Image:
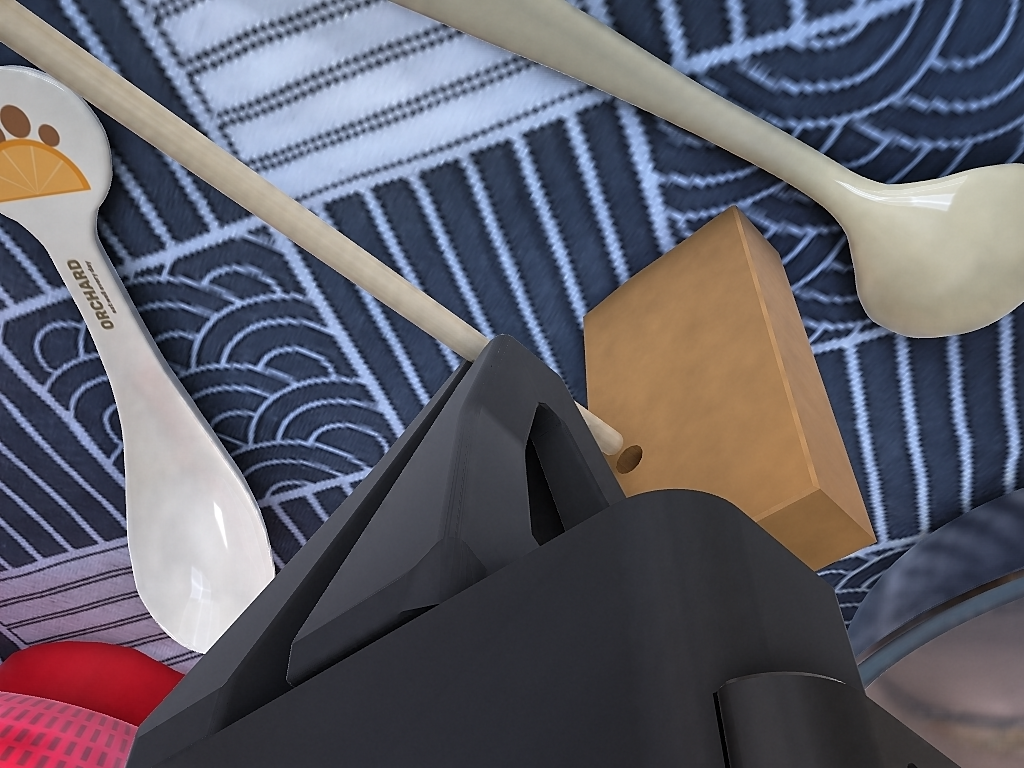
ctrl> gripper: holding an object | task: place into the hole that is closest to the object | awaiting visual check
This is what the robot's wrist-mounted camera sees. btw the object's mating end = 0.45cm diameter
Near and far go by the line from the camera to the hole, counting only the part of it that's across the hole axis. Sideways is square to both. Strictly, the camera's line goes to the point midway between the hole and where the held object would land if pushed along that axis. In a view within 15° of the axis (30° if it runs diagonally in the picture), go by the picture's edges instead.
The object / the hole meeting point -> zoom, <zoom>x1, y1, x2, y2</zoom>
<zoom>580, 400, 680, 500</zoom>
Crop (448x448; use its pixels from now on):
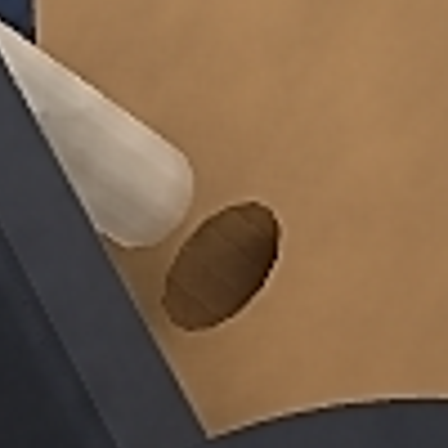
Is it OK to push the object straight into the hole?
No. Swing the object's tail end 3° up in the image and 5° away from the camera, pivoting on its leading end. Then slide it straight in.
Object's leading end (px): [159, 205]
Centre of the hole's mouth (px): [221, 266]
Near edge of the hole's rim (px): [256, 295]
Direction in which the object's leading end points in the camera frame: [0.69, 0.48, 0.54]
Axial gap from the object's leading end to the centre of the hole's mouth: 4.0 mm
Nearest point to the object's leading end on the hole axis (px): [156, 212]
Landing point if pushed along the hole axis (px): [224, 258]
